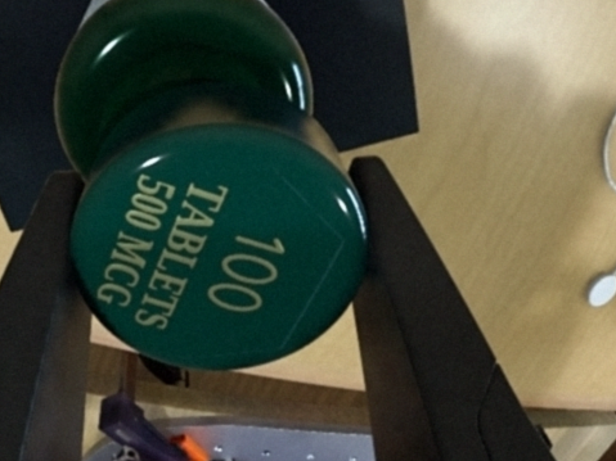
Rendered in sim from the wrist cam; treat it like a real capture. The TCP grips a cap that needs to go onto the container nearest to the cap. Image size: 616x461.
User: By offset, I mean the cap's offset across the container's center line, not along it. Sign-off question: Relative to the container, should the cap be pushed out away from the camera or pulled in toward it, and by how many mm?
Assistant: In toward the camera, 4 mm

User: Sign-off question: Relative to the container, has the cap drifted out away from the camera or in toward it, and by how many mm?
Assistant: Out away from the camera, 4 mm

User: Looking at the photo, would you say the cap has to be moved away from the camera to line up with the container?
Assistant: No

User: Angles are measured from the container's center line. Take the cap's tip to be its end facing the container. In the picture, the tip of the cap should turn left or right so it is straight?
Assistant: left

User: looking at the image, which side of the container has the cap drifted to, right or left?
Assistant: right

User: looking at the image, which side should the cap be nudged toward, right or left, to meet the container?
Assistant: left
